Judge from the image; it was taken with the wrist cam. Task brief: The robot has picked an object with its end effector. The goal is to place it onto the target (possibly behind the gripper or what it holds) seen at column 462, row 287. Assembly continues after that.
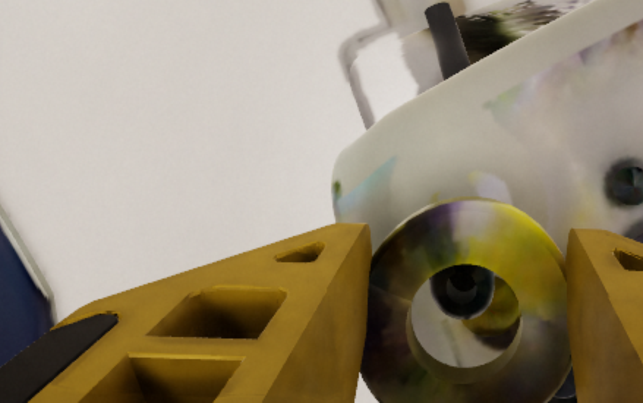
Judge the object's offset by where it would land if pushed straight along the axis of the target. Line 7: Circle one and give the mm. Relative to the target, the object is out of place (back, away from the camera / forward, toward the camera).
Back, away from the camera, 2 mm

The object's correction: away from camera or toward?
Toward the camera.
